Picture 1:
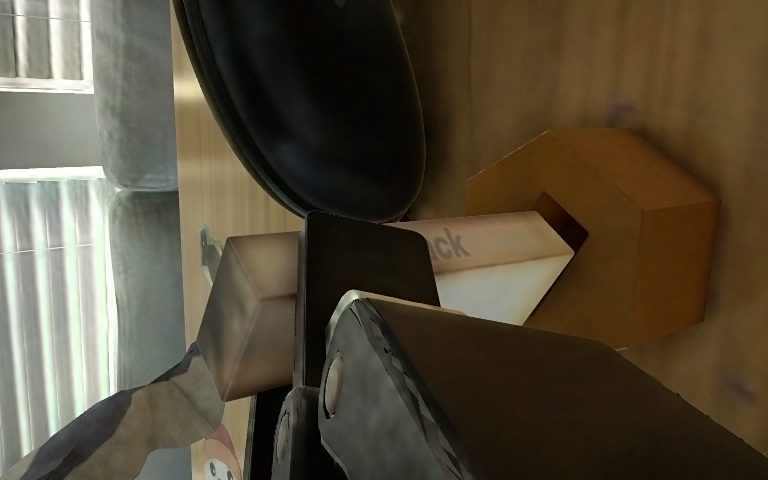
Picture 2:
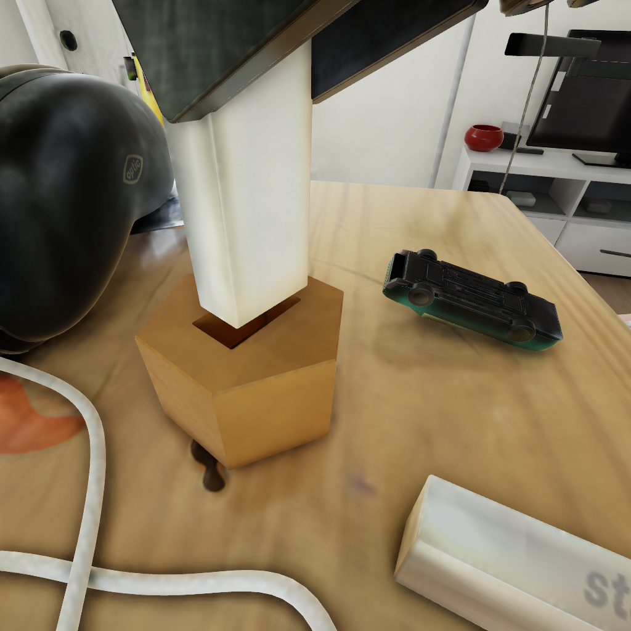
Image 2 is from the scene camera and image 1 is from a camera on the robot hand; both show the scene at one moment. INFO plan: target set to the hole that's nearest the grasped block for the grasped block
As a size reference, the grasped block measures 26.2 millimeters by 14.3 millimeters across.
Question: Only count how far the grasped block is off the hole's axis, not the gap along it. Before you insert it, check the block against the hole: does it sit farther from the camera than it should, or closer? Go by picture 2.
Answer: Closer

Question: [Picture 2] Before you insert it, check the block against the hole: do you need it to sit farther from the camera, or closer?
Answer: Farther

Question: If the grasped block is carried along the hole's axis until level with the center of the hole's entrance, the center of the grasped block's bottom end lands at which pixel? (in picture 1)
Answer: (547, 267)

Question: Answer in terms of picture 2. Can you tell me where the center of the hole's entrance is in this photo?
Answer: (249, 310)

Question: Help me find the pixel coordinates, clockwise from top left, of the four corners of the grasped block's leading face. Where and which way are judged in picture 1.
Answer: (536, 209), (577, 252), (518, 331), (484, 288)

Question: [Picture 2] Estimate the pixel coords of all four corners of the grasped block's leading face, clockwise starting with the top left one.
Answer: (199, 306), (272, 268), (308, 286), (237, 330)

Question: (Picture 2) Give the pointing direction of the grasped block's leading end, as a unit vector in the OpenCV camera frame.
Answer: [-0.04, 0.79, 0.61]

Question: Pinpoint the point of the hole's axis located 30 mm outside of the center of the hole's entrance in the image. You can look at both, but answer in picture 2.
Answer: (238, 210)

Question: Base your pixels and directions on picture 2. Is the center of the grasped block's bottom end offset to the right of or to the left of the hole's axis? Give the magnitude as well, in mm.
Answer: Right, 2.5 mm

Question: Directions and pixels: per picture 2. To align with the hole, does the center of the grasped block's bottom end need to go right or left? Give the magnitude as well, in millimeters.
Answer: Left, 2.5 mm

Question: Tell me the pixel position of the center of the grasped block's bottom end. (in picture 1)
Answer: (527, 271)

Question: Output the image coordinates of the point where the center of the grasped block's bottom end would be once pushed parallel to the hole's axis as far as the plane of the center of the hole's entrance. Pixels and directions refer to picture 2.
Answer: (258, 317)

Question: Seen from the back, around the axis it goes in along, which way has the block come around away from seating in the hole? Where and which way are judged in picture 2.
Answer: Clockwise

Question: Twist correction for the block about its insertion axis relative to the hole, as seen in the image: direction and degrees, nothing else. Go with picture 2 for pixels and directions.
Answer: counterclockwise 2°

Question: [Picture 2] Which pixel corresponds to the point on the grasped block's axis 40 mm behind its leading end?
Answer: (243, 128)

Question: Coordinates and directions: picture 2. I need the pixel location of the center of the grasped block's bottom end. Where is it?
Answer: (256, 295)

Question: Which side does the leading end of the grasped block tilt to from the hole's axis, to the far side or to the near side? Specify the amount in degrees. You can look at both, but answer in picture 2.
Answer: Near side, 1 degree

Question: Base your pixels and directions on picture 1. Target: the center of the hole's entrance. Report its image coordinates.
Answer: (537, 255)

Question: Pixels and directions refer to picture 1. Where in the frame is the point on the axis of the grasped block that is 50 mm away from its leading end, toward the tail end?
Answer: (350, 301)

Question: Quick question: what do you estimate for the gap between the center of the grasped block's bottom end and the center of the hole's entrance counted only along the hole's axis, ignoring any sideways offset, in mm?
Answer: 7.4 mm

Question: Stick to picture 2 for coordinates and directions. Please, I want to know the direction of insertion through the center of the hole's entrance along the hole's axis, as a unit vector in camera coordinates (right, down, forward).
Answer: [-0.04, 0.78, 0.63]

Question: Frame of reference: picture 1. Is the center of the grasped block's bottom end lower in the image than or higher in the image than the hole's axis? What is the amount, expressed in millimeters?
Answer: Lower, 3.4 mm

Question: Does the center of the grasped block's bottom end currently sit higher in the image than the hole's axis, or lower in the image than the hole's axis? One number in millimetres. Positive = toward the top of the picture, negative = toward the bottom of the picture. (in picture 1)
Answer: -3.4
